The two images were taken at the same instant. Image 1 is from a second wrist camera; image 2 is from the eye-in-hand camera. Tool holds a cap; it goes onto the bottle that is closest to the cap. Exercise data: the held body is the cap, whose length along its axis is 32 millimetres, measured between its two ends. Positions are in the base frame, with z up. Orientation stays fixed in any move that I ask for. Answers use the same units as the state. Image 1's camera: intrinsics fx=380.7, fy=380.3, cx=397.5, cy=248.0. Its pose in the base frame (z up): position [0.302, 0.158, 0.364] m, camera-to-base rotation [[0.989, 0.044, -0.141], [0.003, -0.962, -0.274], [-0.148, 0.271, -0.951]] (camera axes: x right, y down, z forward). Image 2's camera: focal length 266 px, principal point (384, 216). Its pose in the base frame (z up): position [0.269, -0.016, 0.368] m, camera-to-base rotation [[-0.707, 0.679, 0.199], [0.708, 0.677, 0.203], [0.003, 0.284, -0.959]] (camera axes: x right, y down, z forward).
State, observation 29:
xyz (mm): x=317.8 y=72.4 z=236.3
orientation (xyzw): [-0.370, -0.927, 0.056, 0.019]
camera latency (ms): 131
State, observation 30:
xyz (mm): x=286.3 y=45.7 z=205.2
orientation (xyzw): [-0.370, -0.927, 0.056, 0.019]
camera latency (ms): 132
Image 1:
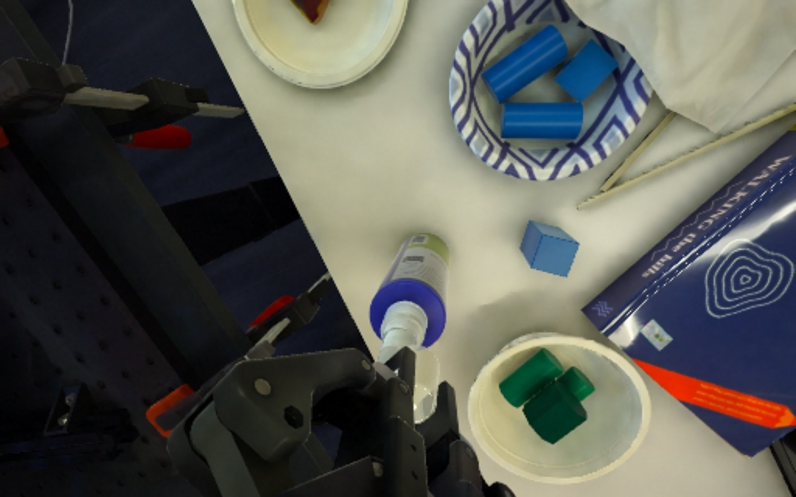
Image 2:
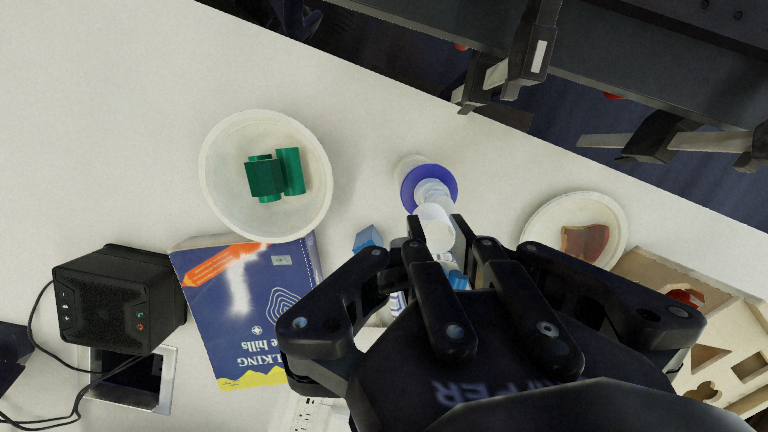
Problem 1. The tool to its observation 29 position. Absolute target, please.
x=317.8 y=72.4 z=236.3
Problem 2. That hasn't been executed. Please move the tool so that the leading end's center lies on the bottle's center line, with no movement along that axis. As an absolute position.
x=274.3 y=46.8 z=205.2
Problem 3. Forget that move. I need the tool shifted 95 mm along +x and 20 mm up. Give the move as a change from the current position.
x=95.0 y=0.0 z=20.0
